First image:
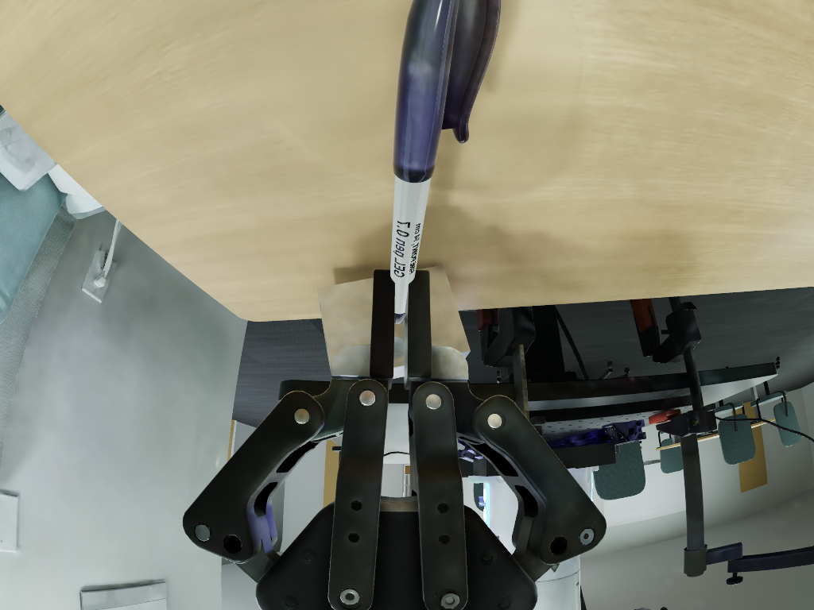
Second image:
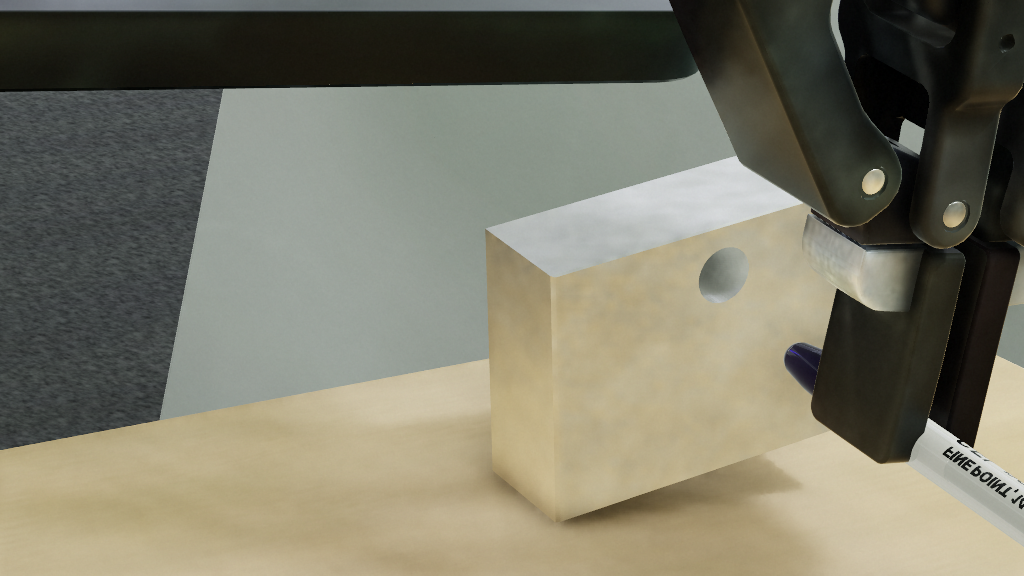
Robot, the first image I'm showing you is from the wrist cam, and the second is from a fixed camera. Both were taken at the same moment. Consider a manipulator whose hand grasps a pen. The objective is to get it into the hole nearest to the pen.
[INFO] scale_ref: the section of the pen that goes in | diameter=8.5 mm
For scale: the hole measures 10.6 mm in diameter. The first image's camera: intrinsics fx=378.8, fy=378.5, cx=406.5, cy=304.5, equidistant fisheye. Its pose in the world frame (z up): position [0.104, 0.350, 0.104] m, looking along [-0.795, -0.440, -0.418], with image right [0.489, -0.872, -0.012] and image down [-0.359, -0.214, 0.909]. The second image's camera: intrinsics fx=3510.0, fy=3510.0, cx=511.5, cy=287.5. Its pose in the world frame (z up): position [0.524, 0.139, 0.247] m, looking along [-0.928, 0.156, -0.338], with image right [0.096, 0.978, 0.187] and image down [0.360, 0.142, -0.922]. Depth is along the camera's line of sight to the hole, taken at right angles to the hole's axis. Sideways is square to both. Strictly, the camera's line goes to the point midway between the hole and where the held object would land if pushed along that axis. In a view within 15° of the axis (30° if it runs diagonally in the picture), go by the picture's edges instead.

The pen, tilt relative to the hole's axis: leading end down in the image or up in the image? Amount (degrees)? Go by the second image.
0 deg
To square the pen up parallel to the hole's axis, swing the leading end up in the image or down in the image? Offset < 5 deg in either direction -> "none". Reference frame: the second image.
none
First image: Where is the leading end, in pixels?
[397, 319]
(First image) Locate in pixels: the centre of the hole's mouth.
[395, 347]
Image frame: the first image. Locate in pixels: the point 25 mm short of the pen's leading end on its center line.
[400, 292]
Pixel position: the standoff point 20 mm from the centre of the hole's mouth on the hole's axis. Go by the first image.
[396, 332]
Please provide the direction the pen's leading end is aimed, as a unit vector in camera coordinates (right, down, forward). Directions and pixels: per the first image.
[-0.07, 0.42, 0.91]
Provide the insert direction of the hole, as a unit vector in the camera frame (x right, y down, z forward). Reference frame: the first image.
[-0.06, 0.42, 0.91]
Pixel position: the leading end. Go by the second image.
[793, 354]
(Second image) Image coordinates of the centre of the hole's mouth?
[723, 275]
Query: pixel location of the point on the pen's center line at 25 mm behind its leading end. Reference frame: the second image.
[878, 414]
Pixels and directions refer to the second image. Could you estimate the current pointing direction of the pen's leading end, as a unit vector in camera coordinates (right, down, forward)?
[-0.51, -0.39, 0.77]
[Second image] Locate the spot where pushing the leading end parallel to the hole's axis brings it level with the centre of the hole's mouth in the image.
[716, 300]
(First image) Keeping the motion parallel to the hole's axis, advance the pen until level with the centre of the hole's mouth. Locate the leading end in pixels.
[396, 337]
